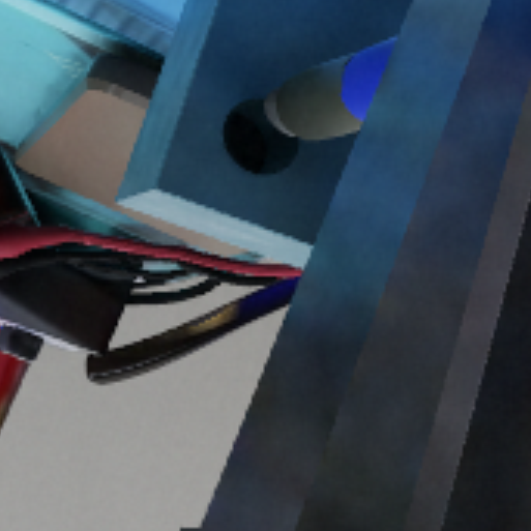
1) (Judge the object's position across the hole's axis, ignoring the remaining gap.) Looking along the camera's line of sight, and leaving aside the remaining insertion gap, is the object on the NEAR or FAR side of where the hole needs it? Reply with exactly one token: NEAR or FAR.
FAR
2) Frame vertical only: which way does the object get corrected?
Toward the bottom
